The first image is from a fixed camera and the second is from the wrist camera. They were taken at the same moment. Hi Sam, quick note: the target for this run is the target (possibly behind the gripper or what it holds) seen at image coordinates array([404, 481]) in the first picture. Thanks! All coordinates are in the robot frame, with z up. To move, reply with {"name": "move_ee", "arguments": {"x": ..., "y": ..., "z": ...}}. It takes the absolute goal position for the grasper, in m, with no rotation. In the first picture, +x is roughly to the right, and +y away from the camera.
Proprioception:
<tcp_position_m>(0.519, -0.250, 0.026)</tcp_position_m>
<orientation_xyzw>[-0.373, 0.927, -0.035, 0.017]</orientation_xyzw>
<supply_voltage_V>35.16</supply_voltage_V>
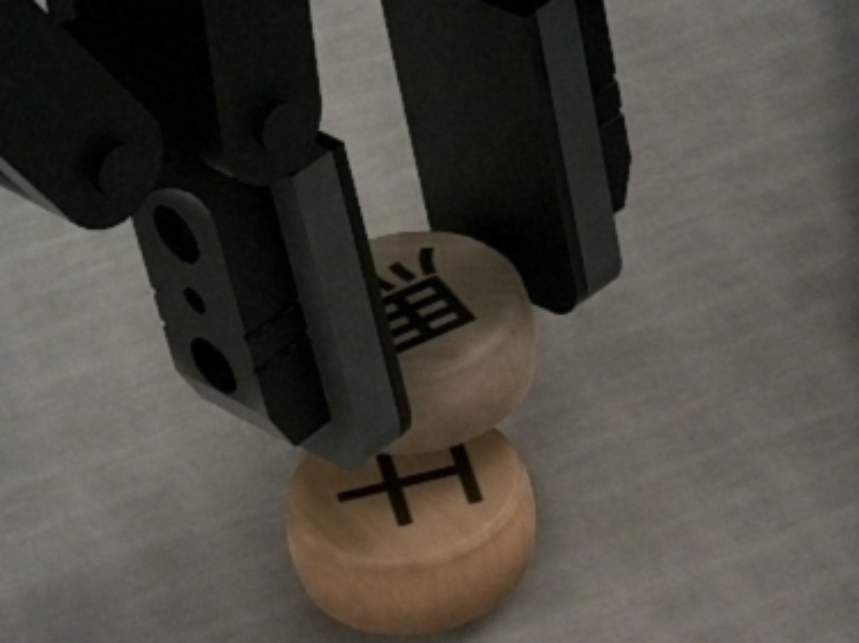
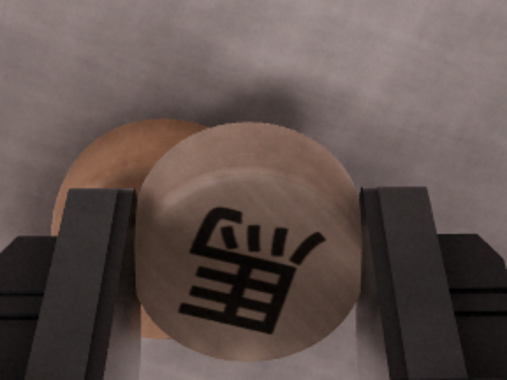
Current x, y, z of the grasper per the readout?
(0.519, -0.250, 0.026)

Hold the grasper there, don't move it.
{"name": "move_ee", "arguments": {"x": 0.519, "y": -0.250, "z": 0.026}}

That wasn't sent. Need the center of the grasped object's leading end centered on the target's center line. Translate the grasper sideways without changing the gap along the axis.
{"name": "move_ee", "arguments": {"x": 0.517, "y": -0.262, "z": 0.026}}
